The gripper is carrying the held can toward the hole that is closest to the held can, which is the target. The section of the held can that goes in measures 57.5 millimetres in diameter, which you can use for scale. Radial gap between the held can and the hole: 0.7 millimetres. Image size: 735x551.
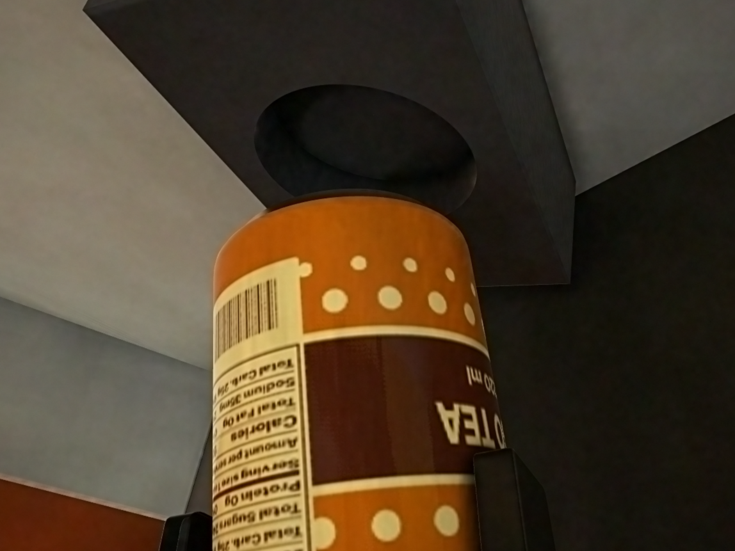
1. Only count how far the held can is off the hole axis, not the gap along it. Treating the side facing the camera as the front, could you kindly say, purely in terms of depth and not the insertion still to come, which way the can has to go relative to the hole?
Toward the back
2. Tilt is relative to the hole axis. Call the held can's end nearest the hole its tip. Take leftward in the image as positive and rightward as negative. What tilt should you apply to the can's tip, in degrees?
-17°
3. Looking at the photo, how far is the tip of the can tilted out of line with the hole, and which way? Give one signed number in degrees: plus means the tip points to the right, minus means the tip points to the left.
-17°
